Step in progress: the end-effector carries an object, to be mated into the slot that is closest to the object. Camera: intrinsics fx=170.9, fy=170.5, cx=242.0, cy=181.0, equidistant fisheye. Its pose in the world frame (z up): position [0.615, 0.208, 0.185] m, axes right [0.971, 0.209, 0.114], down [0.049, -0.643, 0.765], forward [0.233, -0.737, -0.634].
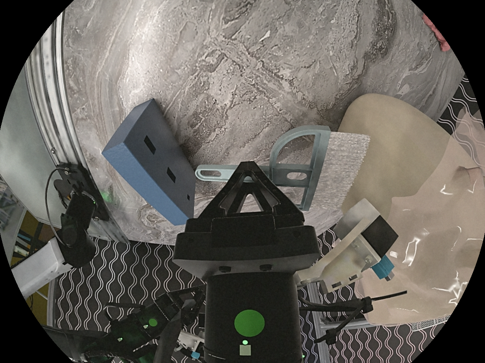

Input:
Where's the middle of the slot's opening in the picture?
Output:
(171, 175)
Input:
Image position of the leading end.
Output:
(196, 172)
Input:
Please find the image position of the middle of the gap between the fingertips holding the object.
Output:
(247, 173)
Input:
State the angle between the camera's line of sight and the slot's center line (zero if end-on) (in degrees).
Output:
63°
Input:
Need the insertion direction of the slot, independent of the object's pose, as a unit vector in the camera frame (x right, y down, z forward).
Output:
[-0.97, 0.21, 0.08]
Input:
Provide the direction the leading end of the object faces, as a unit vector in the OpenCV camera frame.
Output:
[-0.98, -0.04, 0.21]
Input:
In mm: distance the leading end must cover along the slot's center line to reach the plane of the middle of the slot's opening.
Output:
31.8 mm
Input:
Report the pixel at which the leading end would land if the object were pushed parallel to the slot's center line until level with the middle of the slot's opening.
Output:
(170, 179)
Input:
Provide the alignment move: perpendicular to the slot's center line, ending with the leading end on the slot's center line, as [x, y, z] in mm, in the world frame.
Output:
[0.0, 0.1, -5.5]
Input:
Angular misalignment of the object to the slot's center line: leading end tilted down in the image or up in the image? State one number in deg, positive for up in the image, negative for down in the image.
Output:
13
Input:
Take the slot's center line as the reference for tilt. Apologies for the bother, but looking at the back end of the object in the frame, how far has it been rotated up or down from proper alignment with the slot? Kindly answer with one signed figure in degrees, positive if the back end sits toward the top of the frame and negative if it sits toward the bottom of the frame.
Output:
-13°
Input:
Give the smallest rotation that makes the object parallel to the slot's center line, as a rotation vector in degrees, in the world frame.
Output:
[-6, 15, 3]
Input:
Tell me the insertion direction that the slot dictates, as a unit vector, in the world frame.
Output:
[-0.92, -0.40, 0.00]
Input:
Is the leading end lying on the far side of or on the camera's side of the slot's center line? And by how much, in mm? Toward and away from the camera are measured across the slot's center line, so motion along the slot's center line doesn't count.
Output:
Unclear from this view: probably between 13.0 mm to the camera's side and 2.0 mm to the camera's side. I'd look again from closer, or from another side.
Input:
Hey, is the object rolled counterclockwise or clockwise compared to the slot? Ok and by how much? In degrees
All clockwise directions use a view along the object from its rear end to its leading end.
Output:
Can't tell exactly from this view: somewhere between 27° clockwise and 2° counterclockwise. I'd look again from closer, or from another side.
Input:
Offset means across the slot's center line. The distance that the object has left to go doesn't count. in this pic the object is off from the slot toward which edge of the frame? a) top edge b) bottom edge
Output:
b
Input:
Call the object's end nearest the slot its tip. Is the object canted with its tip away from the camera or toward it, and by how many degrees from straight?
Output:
Tip away from the camera, 10°
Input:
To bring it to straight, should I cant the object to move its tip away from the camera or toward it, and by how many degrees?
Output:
Tip toward the camera, 10°
